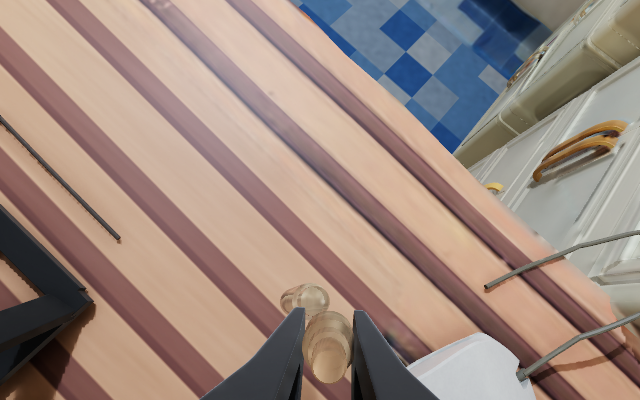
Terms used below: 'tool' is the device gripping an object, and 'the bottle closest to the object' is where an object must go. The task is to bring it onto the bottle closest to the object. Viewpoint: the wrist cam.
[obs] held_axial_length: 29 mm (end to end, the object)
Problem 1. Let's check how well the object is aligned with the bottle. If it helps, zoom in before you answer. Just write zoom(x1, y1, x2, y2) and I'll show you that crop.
zoom(280, 260, 420, 400)
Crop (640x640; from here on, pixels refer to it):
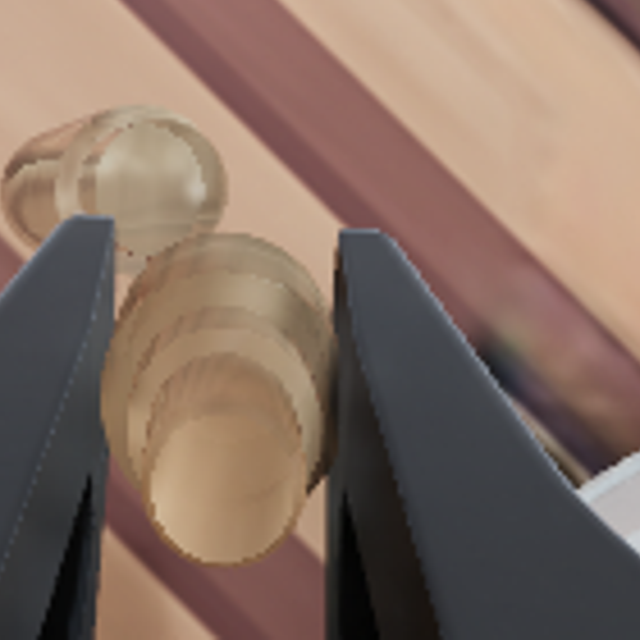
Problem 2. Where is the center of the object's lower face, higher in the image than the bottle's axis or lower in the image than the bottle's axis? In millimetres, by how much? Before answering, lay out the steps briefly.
Leading end at (224, 344), bottle at (161, 188)
Gap along the axis ≈ 23.6 mm
Pushed straight on, it lands at (164, 321)
Its miss has a component of 132.5 px down in the image
Scale that way ≈ 13.65 px/mm
Offset = 132.5 / 13.65 = 9.7 mm
So: lower, 9.7 mm
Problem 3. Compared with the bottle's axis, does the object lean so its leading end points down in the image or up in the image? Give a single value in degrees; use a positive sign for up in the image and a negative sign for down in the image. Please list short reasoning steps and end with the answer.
Leading end at (224, 344)
20 mm back along its center line: (222, 434)
If it were straight, that would be at (298, 373)
The difference has a component of 61.0 px down in the image
At about 20.34 px/mm, that's 61.0 / 20.34 = 3.0 mm
Its tail end leans asin(3.0 / 20) = 9° that way, so its leading end points up in the image
So: +9
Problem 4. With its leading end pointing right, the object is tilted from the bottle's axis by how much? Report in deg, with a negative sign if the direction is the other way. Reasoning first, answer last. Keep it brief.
Leading end at (224, 344)
20 mm back along its center line: (222, 434)
If it were straight, that would be at (298, 373)
The difference has a component of 73.6 px left
At about 18.7 px/mm, that's 73.6 / 18.7 = 3.9 mm
Its tail end leans asin(3.9 / 20) = 11° that way, so its leading end points right
So: +11
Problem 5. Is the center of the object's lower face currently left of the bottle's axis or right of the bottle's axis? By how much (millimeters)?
right, 0.2 mm
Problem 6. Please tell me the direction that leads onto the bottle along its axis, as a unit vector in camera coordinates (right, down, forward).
[-0.17, 0.25, 0.95]
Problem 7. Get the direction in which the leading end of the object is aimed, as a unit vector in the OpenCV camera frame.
[0.03, 0.11, 0.99]
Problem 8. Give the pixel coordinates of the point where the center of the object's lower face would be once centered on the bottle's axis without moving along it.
(220, 185)
